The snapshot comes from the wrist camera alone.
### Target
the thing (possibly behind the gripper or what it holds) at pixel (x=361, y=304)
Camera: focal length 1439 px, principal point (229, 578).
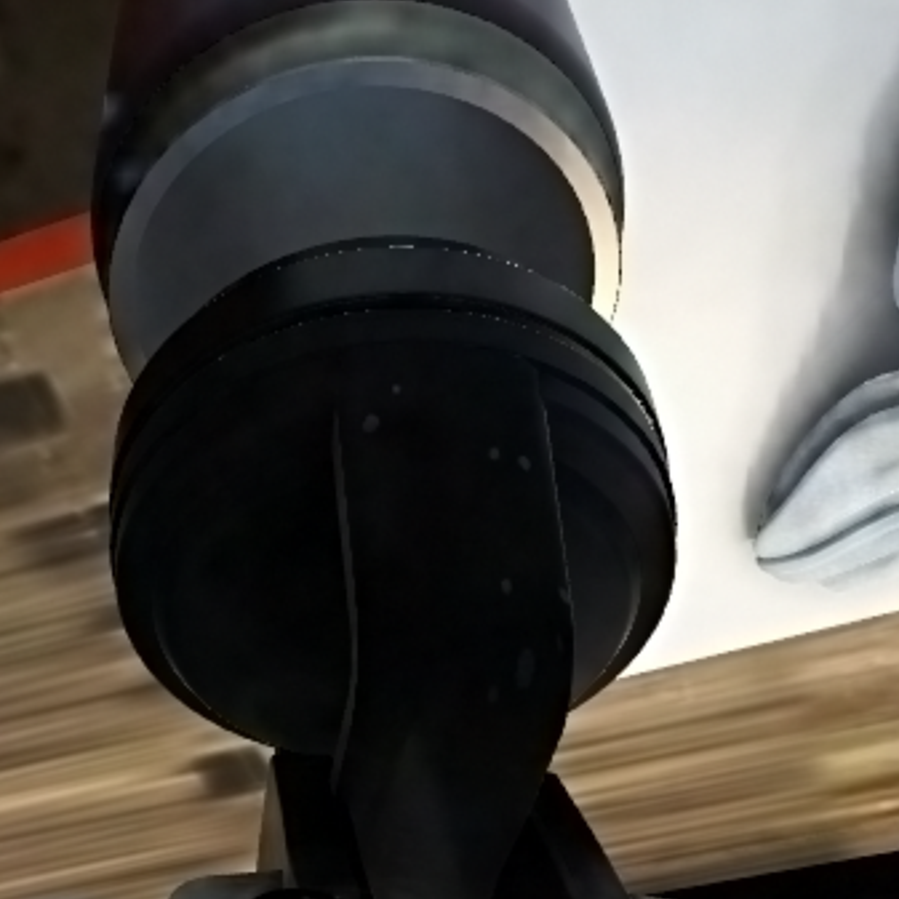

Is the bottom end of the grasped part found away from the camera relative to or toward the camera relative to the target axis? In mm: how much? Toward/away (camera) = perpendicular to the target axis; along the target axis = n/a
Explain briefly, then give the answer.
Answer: Leading end at (378, 436), target at (361, 304)
Gap along the axis ≈ 19.0 mm
Pushed straight in, it lands at (370, 359)
Its miss has a component of 56.3 px away from the camera
Scale that way ≈ 5.33 px/mm
Offset = 56.3 / 5.33 = 10.6 mm
Answer: away, 10.6 mm
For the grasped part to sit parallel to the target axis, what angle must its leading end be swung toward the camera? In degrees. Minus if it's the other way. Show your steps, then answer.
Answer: If it were straight, the grasped part would be seen about 39° from end-on
It's seen about 41° from end-on
Its tail end leans 41 - 39 = 2° away from the camera, so its leading end points toward the camera
Answer: -2
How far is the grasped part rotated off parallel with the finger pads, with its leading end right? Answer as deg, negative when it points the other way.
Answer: 0
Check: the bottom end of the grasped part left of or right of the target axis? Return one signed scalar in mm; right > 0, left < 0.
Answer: 0.5
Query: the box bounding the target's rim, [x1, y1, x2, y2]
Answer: [131, 86, 595, 478]
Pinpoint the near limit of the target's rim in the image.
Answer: (339, 86)
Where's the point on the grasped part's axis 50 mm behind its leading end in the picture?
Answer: (401, 702)
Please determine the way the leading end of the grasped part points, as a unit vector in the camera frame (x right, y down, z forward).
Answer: [0.01, -0.73, 0.68]
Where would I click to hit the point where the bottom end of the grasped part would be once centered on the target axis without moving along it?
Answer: (369, 379)
